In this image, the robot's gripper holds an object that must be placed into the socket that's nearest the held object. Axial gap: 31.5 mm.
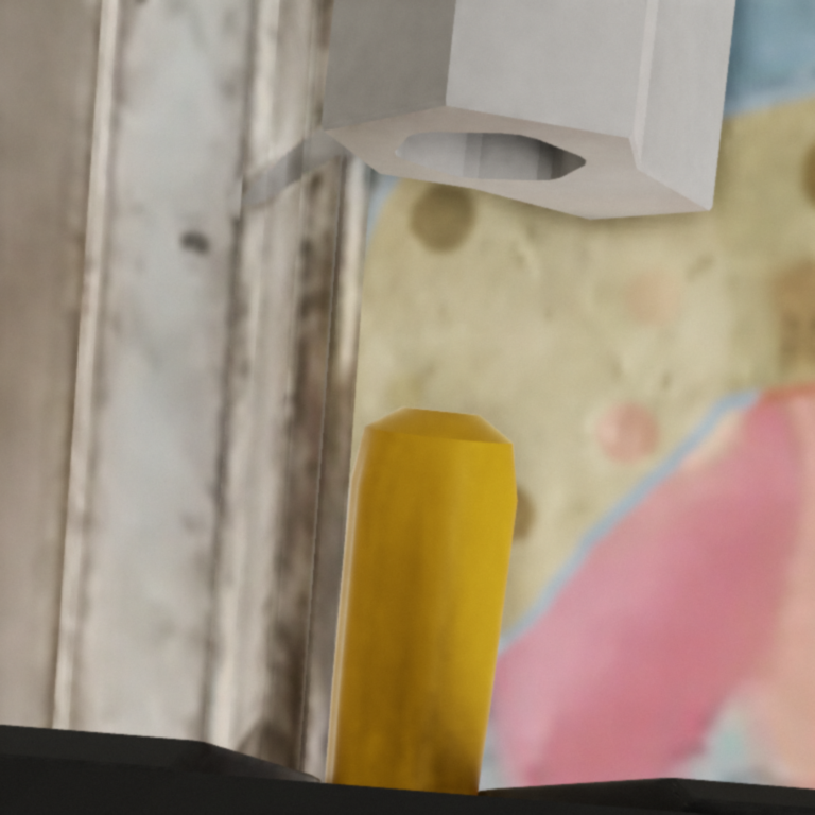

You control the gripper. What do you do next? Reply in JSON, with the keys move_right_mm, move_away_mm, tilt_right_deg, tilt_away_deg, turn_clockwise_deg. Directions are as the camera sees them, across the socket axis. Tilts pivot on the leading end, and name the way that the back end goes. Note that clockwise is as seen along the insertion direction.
{"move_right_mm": 2.5, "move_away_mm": -3.7, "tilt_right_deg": 0, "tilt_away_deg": 0, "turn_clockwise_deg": 0}
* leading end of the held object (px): [441, 411]
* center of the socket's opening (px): [488, 158]
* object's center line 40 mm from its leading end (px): [406, 721]
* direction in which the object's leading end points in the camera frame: [0.11, -0.99, -0.02]
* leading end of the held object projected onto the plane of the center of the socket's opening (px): [467, 163]
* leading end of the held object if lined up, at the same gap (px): [460, 413]
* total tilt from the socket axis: 0°
